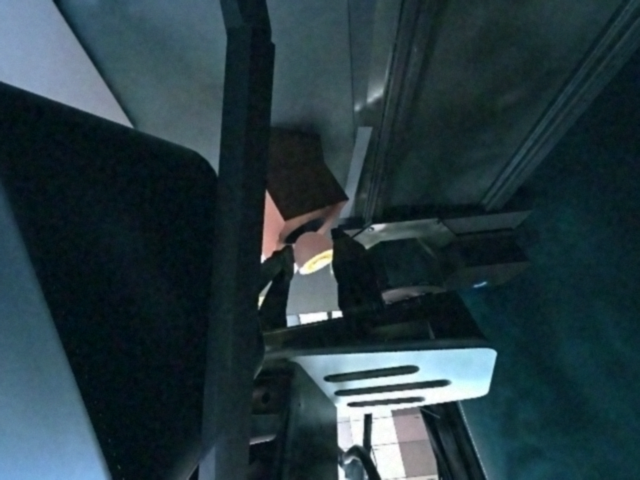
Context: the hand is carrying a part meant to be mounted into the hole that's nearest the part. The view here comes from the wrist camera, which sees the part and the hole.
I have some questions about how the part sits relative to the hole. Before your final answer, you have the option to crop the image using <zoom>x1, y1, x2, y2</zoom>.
<zoom>250, 170, 350, 270</zoom>
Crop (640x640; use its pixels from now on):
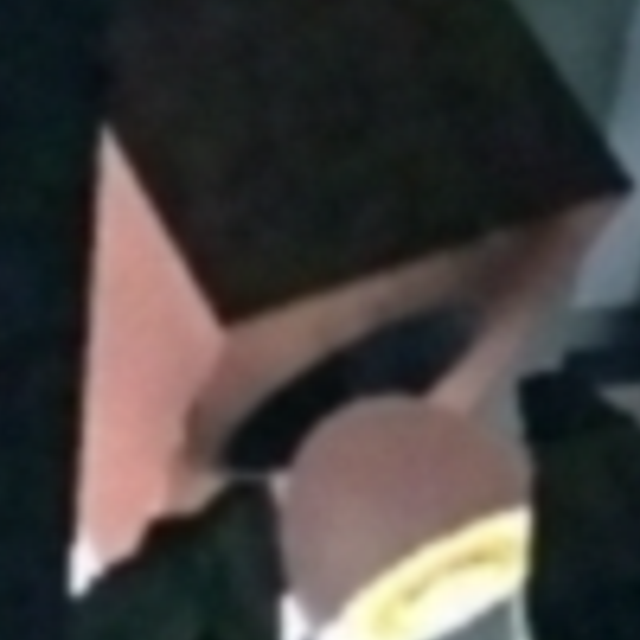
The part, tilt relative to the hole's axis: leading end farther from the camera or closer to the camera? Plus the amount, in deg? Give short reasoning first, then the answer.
If it were straight, the part would be seen about 74° from end-on
It's seen about 65° from end-on
Its back end leans 74 - 65 = 9° closer to the camera, so its leading end points farther from the camera
=> 9 degrees farther
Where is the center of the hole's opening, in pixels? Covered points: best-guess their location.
(352, 396)
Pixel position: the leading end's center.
(343, 418)
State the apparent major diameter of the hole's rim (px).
286
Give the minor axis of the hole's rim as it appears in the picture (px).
85
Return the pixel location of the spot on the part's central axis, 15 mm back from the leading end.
(394, 505)
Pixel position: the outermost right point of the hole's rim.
(476, 324)
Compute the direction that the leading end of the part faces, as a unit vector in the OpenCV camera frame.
[-0.48, -0.79, 0.37]
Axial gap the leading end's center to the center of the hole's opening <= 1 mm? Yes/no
yes
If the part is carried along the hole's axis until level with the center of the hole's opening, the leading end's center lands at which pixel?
(341, 413)
